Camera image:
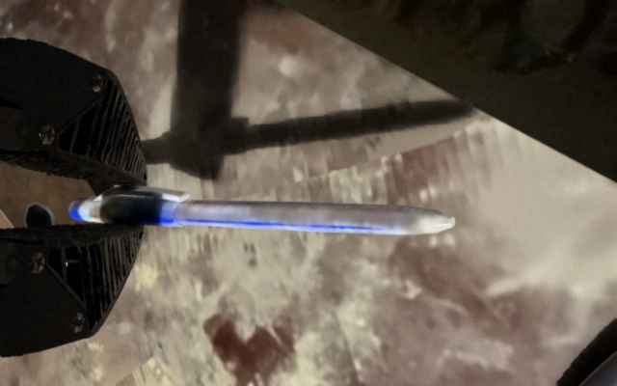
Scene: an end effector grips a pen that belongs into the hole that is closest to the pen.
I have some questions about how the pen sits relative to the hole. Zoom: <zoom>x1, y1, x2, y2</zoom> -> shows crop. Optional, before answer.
<zoom>0, 110, 180, 290</zoom>
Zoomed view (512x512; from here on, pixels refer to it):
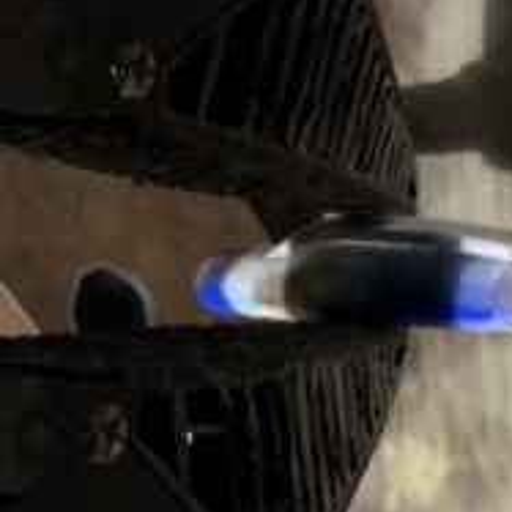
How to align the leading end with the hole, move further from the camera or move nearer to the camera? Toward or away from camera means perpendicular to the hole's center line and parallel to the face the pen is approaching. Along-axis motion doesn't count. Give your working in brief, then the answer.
Leading end at [220, 278], hole at [112, 310]
Gap along the axis ≈ 19.0 mm
Pushed straight in, it lands at [132, 312]
Its miss has a component of 17.3 px further from the camera
Scale that way ≈ 6.6 px/mm
Offset = 17.3 / 6.6 = 2.6 mm
Answer: nearer
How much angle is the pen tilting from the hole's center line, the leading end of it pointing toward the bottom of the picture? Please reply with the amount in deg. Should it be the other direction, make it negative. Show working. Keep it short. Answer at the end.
Leading end at [220, 278]
50 mm back along its center line: [468, 289]
If it were straight, that would be at [494, 173]
The difference has a component of 97.2 px toward the bottom of the picture
At about 8.94 px/mm, that's 97.2 / 8.94 = 10.9 mm
Its back end leans asin(10.9 / 50) = 13° that way, so its leading end points toward the top of the picture
Answer: -13
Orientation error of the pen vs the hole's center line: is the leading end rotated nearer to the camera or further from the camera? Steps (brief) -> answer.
Leading end at [220, 278]
50 mm back along its center line: [468, 289]
If it were straight, that would be at [494, 173]
The difference has a component of 55.7 px nearer to the camera
At about 6.23 px/mm, that's 55.7 / 6.23 = 8.9 mm
Its back end leans asin(8.9 / 50) = 10° that way, so its leading end points further from the camera
Answer: further
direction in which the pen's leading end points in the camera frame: [-0.79, -0.01, 0.61]
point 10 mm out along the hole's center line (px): [158, 292]
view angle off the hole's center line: 36 degrees
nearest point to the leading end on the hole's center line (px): [200, 275]
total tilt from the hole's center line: 16 degrees
